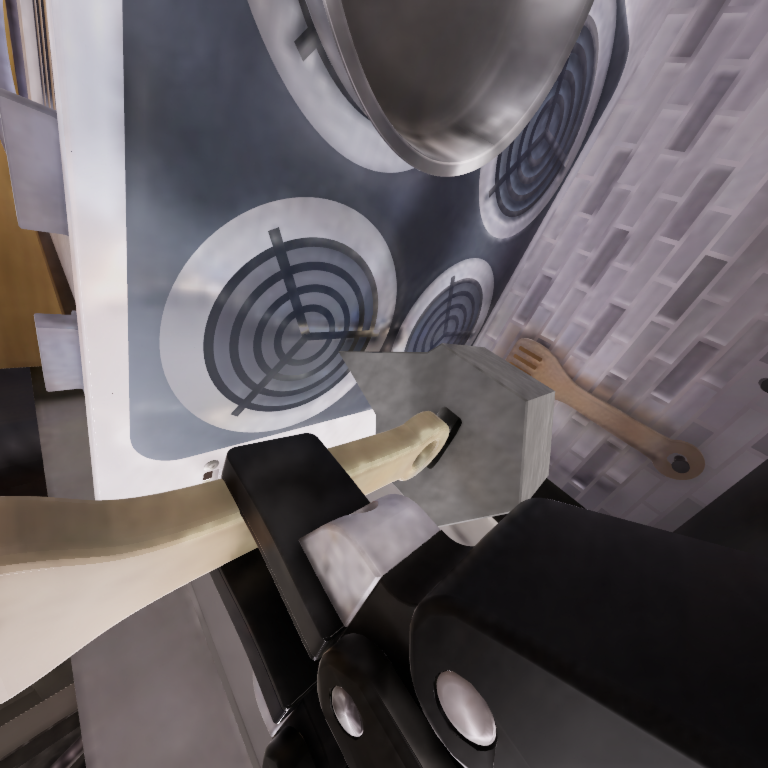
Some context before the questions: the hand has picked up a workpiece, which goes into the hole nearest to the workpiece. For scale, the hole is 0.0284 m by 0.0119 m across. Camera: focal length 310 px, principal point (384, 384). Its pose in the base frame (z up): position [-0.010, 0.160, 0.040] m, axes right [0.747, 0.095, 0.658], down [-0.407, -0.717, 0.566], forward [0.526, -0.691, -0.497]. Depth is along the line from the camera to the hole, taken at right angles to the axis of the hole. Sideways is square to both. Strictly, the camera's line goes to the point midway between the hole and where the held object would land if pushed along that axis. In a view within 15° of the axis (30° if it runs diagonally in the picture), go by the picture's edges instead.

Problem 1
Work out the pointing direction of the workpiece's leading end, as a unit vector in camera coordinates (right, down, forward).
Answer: [0.65, -0.05, 0.76]

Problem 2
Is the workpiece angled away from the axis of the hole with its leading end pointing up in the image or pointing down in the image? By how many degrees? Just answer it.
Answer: Down, 1°

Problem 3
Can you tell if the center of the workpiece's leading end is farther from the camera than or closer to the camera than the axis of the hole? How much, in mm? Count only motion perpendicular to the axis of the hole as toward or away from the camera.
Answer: Closer, 2.3 mm

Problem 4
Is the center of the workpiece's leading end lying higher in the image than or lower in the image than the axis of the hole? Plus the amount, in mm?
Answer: Higher, 0.2 mm

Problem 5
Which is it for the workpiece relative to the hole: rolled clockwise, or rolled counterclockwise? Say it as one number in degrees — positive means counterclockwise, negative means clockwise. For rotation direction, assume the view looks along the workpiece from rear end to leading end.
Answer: -1

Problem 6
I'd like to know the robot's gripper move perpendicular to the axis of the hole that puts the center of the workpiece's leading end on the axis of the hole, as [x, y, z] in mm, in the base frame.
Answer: [-0.9, -1.8, -1.0]

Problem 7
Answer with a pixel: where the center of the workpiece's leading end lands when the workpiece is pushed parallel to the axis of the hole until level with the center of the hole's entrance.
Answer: (441, 436)

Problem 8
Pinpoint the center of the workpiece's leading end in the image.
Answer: (434, 438)

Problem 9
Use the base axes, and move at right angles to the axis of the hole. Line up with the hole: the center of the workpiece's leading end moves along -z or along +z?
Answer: -z

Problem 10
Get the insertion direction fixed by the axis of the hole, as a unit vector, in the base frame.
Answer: [0.90, -0.44, 0.00]

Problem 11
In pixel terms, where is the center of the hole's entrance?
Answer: (437, 438)

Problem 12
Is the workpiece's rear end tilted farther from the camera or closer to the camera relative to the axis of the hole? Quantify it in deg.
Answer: Farther, 1°

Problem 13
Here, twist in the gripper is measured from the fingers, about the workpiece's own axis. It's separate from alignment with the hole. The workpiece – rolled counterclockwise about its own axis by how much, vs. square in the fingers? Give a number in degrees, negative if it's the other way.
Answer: -1

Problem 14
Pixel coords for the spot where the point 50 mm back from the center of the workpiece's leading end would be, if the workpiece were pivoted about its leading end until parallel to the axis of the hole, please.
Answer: (348, 471)

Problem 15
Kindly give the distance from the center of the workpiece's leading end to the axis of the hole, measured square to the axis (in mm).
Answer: 2.3 mm

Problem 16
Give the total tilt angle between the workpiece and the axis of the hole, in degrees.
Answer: 1°
